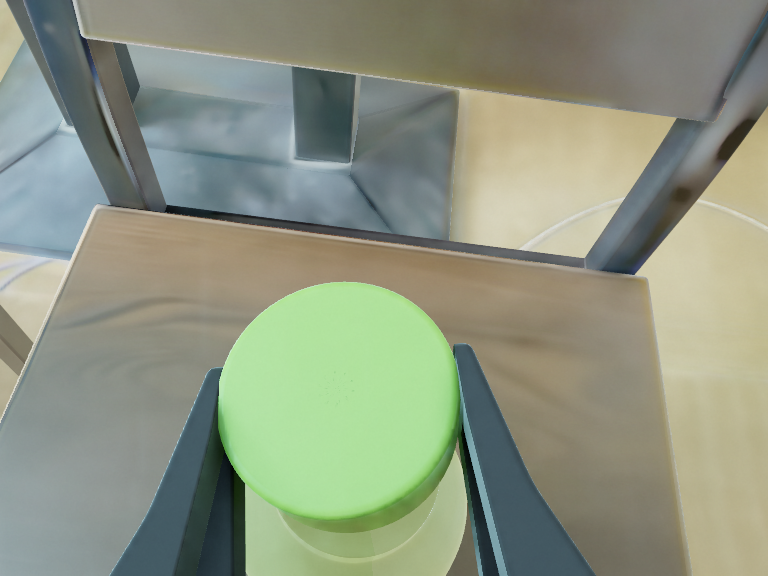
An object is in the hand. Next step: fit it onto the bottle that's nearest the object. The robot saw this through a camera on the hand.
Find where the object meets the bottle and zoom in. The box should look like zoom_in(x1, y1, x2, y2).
zoom_in(160, 236, 500, 576)
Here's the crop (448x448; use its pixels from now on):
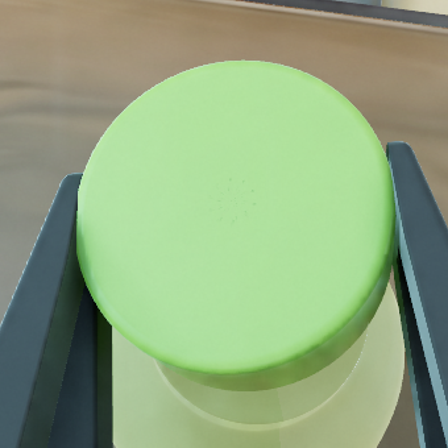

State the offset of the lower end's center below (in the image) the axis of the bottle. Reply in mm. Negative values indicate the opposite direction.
-6.6

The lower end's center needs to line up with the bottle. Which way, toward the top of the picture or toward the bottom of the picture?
down

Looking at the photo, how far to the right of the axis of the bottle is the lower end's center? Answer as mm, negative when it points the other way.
-2.1

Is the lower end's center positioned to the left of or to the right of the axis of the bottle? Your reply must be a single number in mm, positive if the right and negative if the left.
-2.1

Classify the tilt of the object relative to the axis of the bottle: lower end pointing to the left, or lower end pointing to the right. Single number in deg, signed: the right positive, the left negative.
9.8

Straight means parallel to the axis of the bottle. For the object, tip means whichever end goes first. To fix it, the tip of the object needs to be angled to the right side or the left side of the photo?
It needs to be angled to the left side.

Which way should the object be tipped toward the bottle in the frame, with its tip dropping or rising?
dropping
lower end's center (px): (251, 241)
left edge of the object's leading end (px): (112, 244)
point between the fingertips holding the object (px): (238, 170)
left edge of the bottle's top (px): (143, 299)
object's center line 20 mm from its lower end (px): (233, 205)
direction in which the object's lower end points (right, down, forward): [0.08, 0.45, 0.89]
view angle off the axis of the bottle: 13.6°

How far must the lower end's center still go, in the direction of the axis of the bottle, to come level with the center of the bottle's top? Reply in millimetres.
Can't tell exactly when looking along the axis: about 11 to 28 mm. A side view would settle it.
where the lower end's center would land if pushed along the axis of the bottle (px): (247, 266)
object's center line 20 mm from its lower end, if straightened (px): (256, 201)
